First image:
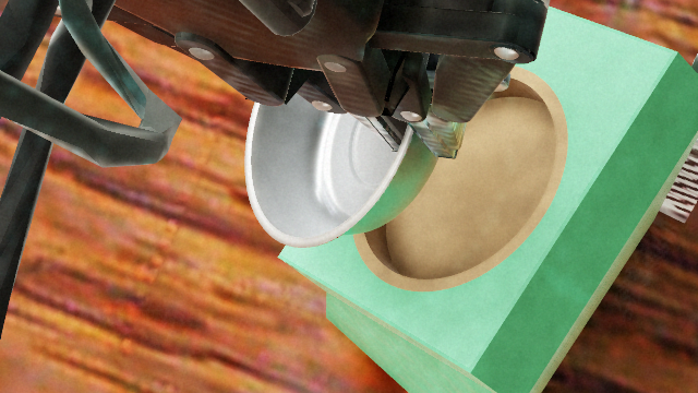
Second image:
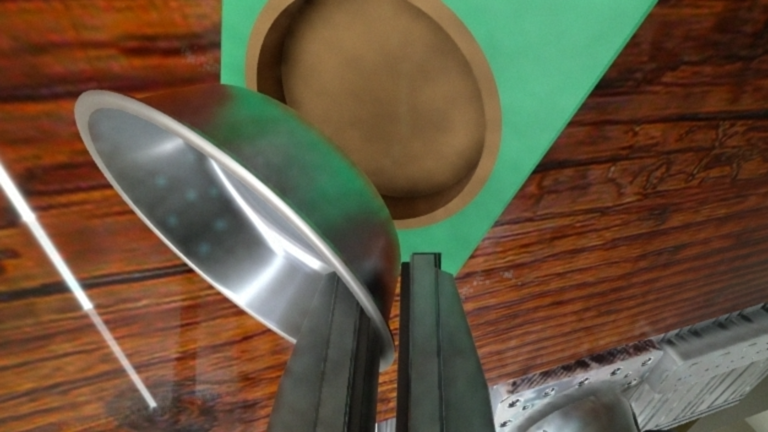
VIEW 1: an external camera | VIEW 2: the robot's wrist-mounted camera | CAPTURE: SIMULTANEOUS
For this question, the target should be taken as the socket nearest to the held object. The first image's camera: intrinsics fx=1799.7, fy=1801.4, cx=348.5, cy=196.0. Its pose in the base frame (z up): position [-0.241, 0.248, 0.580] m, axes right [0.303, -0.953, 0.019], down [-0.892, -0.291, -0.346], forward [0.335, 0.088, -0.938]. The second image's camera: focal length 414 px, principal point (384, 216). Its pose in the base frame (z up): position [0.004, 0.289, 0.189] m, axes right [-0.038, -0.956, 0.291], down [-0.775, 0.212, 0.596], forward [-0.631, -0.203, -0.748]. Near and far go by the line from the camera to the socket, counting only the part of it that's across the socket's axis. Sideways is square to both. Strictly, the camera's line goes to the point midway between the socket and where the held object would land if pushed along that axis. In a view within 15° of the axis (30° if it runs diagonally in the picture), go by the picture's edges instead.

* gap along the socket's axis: 30.3 mm
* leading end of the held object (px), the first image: (387, 136)
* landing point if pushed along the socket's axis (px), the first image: (445, 185)
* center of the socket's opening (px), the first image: (455, 175)
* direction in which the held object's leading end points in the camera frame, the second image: [0.52, -0.68, 0.51]
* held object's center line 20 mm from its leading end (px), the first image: (333, 114)

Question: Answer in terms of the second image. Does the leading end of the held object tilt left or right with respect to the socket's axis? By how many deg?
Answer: right, 0.7°
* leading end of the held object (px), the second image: (299, 191)
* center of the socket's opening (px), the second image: (362, 122)

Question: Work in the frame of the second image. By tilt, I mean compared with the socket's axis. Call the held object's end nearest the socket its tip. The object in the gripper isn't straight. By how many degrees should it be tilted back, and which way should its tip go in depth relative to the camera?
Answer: 15.4°, tip away from the camera

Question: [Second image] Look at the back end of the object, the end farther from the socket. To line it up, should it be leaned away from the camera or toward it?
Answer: Toward it
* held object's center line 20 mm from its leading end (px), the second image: (238, 254)
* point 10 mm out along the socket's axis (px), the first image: (437, 159)

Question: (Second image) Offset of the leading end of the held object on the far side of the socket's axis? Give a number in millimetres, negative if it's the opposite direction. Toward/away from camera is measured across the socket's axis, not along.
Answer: 4.3
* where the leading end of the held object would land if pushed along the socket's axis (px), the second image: (354, 132)
